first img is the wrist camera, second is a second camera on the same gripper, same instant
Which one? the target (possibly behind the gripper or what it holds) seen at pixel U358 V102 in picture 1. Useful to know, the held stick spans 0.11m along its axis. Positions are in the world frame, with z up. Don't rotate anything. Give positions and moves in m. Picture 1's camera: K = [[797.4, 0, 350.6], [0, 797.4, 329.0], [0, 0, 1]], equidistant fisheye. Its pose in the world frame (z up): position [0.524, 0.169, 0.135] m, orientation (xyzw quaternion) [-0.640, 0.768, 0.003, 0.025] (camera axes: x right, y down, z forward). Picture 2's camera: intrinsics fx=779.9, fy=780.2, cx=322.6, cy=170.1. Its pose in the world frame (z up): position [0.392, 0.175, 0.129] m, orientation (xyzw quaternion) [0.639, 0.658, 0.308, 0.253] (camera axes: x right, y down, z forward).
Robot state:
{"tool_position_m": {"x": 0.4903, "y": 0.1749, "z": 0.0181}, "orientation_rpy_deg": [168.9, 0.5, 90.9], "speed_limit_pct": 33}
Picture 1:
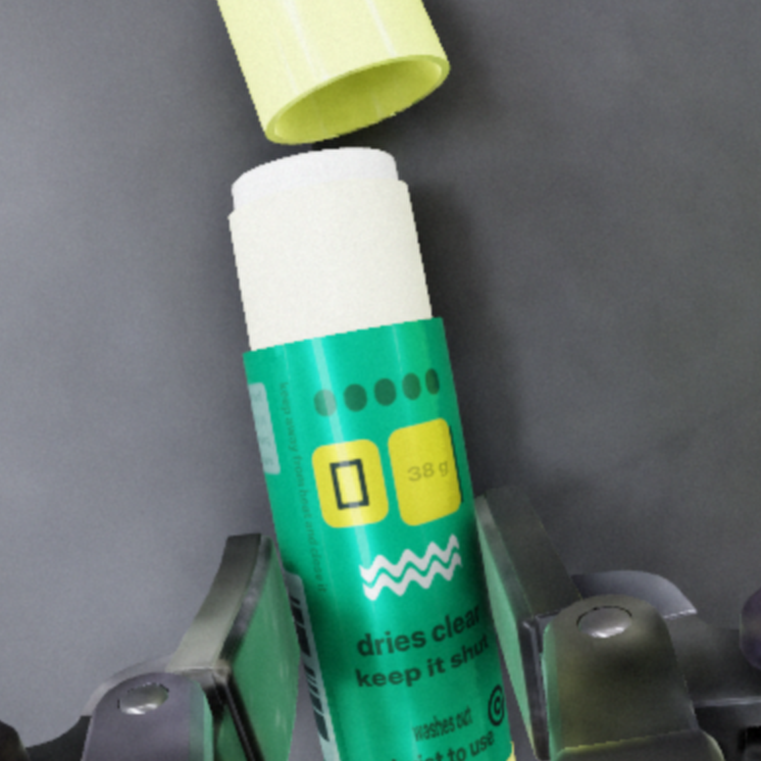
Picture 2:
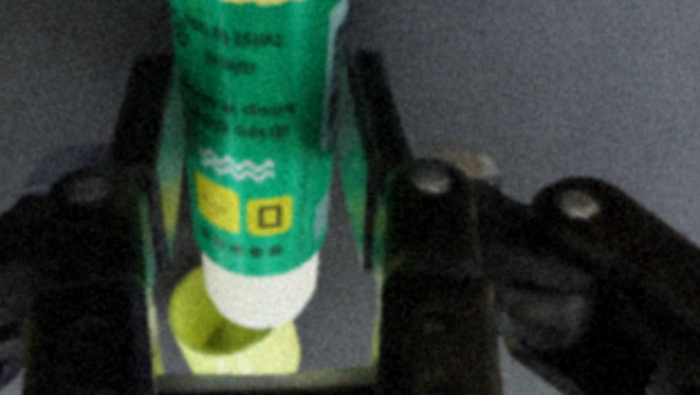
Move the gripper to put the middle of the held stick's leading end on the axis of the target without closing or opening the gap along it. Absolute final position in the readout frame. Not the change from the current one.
{"x": 0.4921, "y": 0.1646, "z": 0.0158}
